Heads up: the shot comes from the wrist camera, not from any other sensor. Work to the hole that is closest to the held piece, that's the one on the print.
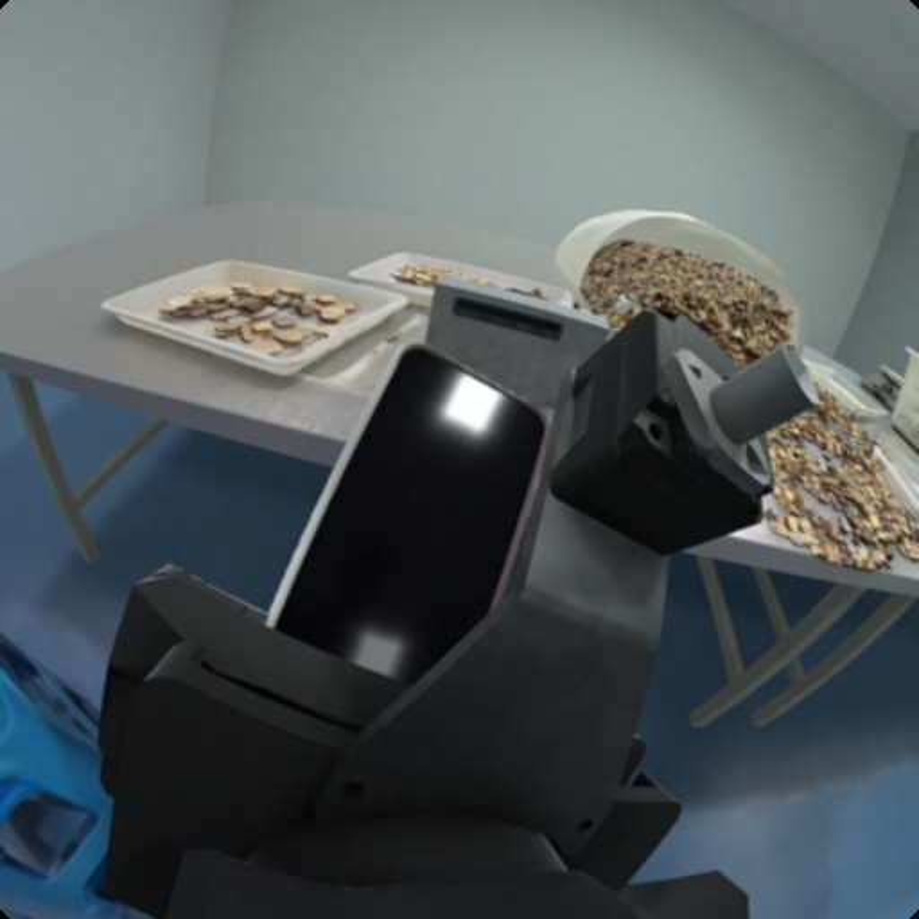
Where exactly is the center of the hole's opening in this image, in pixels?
(507, 318)
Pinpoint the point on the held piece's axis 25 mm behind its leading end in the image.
(462, 425)
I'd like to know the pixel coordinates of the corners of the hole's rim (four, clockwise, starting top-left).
(455, 296), (564, 324), (559, 342), (451, 314)
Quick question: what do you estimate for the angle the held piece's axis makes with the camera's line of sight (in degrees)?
55.1
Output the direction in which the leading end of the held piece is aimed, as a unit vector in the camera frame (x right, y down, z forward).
[0.33, -0.85, 0.41]
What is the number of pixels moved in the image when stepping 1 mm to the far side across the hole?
1.3
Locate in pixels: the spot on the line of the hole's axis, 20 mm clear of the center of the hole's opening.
(505, 326)
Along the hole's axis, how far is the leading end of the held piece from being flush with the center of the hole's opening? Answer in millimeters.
Hard to tell from this far: roughly 115 to 149 mm. A closer look would help.
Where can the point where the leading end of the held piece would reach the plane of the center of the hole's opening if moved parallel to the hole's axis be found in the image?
(503, 306)
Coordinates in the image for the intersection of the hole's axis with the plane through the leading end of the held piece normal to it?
(486, 399)
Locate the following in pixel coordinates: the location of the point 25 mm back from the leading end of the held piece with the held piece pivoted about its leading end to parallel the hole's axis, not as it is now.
(472, 405)
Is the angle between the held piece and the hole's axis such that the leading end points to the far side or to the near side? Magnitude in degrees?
29.3 deg to the near side
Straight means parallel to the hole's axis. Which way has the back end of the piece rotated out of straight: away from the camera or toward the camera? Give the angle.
Away from the camera, 29.3°
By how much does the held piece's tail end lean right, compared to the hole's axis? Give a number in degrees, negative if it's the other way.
-4.3
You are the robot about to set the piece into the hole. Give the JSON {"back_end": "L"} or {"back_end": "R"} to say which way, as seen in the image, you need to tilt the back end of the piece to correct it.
{"back_end": "R"}
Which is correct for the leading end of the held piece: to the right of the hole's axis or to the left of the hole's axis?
left
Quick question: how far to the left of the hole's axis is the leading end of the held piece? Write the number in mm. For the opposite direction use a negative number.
5.5
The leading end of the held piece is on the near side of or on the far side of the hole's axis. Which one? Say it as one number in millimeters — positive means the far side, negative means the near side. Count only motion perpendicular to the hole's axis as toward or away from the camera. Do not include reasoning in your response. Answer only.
-8.6
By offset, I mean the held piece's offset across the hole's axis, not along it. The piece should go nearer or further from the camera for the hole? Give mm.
Further, 8.6 mm.
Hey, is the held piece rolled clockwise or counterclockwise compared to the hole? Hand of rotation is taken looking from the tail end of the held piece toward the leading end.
clockwise
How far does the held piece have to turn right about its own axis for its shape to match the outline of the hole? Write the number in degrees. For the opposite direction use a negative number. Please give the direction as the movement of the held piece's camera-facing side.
-19.6
